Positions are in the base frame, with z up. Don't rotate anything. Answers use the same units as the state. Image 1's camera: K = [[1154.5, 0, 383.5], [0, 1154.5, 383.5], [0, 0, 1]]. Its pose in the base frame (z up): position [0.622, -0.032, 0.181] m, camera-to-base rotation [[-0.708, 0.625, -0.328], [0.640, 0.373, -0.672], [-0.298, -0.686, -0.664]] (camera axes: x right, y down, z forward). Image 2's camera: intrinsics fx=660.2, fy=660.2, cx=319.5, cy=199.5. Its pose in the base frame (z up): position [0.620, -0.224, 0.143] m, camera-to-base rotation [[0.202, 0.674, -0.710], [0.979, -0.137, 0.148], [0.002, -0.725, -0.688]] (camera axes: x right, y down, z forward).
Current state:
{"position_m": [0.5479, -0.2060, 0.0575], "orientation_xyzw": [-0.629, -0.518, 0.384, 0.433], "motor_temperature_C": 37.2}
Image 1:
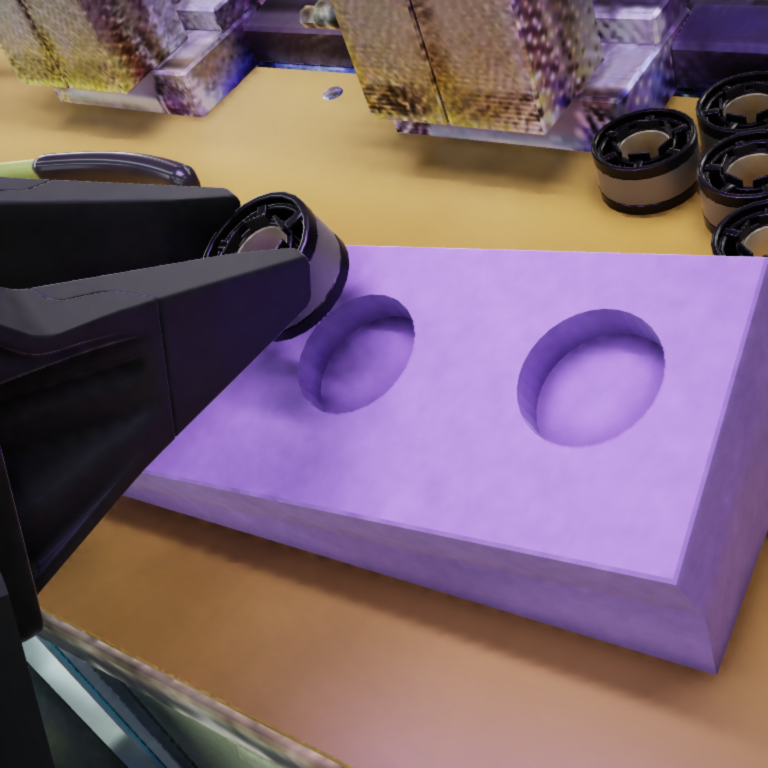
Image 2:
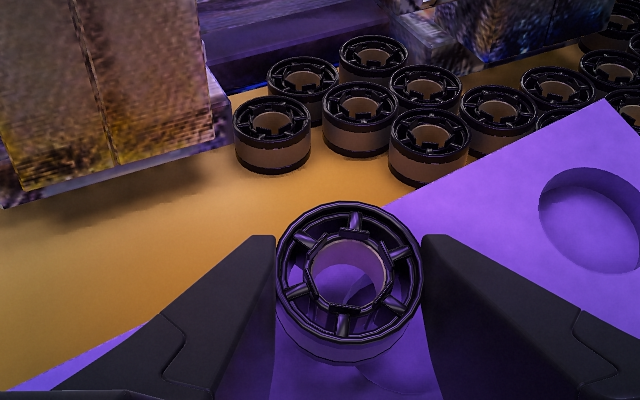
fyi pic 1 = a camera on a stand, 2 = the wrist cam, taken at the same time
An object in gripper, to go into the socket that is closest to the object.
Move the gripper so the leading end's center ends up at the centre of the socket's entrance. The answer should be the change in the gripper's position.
[0.0003, 0.0133, -0.0122]
